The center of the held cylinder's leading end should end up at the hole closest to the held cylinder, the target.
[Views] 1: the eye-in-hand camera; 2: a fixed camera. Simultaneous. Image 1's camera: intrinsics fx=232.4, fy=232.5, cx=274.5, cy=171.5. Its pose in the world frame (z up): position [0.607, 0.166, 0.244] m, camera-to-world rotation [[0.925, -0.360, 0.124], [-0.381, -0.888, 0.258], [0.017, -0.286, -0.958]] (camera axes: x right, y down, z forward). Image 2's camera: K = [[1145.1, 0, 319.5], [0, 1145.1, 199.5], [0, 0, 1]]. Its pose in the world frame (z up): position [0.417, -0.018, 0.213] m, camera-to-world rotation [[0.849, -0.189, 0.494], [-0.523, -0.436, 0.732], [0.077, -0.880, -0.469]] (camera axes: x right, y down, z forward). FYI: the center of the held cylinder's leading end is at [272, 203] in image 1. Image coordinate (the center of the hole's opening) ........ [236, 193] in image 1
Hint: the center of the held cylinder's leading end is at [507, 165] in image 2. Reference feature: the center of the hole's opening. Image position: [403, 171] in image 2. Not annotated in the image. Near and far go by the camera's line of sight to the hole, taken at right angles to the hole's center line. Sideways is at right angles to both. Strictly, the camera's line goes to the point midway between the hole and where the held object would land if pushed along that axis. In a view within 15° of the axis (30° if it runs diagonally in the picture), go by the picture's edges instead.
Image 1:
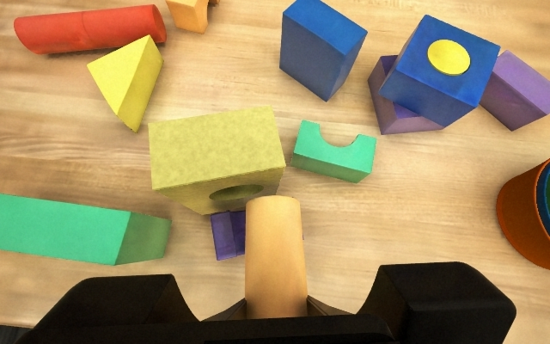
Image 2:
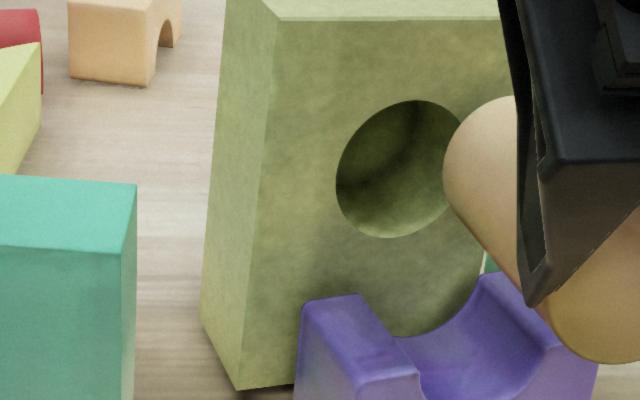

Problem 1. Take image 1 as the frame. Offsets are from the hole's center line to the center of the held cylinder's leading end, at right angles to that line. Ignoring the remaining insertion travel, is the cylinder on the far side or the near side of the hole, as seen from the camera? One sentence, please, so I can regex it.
It is on the near side.
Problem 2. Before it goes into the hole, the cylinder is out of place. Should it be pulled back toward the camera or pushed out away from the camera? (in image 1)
Pushed out
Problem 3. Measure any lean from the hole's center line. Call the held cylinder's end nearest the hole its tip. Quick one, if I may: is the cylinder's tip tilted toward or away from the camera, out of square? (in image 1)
Away
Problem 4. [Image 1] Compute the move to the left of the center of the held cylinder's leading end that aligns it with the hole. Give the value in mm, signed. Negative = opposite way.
+24
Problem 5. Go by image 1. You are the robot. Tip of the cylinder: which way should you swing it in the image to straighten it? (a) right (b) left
b
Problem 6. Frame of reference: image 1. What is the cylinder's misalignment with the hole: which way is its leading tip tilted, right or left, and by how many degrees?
Right, 11 degrees
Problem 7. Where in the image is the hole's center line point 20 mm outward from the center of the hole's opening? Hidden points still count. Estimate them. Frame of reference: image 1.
[241, 219]
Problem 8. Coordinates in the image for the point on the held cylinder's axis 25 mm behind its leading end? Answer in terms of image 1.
[273, 239]
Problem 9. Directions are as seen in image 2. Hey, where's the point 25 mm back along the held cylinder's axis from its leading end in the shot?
[541, 197]
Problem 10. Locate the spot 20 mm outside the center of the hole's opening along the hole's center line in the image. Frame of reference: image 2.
[434, 204]
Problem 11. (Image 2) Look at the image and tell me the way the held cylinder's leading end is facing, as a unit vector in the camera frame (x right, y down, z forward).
[-0.19, -0.36, 0.91]
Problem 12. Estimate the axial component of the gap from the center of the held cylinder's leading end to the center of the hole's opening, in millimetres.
14
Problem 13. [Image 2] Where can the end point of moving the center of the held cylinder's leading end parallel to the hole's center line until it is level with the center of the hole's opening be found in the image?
[483, 143]
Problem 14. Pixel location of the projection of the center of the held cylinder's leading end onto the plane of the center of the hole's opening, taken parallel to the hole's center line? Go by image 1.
[268, 184]
